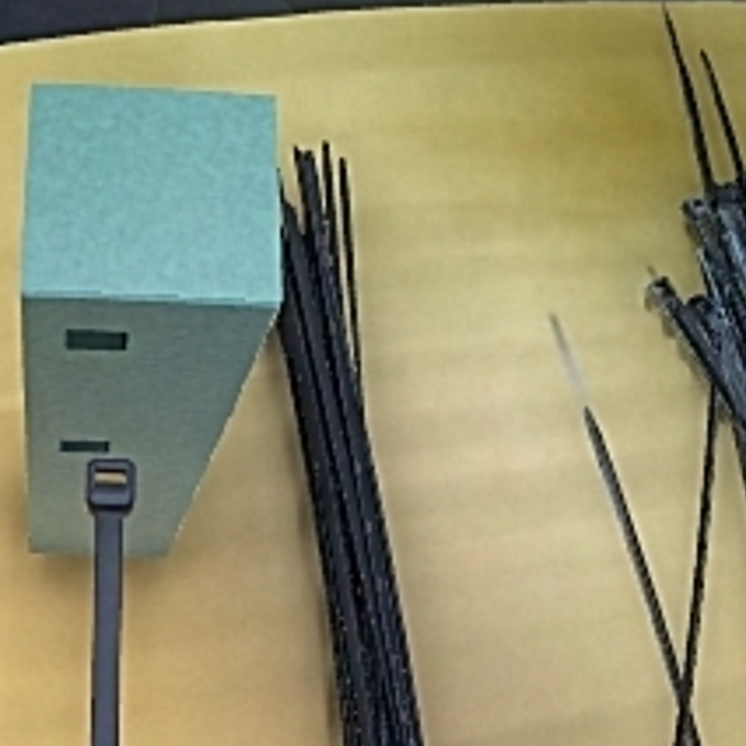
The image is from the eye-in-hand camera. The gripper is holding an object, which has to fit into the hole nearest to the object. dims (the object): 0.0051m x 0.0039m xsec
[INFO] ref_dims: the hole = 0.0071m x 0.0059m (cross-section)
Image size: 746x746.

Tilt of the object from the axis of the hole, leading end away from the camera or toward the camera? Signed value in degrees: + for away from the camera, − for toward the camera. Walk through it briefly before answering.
If it were straight, the object would be seen about 74° from end-on
It's seen about 68° from end-on
Its back end leans 74 - 68 = 6° toward the camera, so its leading end points away from the camera
=> 6
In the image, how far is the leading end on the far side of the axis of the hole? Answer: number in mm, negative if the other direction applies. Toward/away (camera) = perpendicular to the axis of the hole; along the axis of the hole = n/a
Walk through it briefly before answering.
Leading end at (110, 463), hole at (96, 340)
Gap along the axis ≈ 15.3 mm
Pushed straight in, it lands at (113, 328)
Its miss has a component of 12.2 px toward the camera
Scale that way ≈ 3.38 px/mm
Offset = 12.2 / 3.38 = 3.6 mm
=> -3.6
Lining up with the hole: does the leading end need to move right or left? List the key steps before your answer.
Leading end at (110, 463), hole at (96, 340)
Gap along the axis ≈ 15.3 mm
Pushed straight in, it lands at (113, 328)
Its miss has a component of 17.2 px right
Scale that way ≈ 9.09 px/mm
Offset = 17.2 / 9.09 = 1.9 mm
=> left
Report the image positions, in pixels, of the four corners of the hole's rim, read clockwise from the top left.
(64, 329), (129, 332), (126, 351), (63, 348)
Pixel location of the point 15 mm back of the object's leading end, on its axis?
(107, 601)
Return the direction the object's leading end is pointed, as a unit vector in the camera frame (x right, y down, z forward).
[0.02, -0.95, 0.32]
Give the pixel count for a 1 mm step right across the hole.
9.0
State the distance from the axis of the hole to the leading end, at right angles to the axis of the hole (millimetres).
4.1
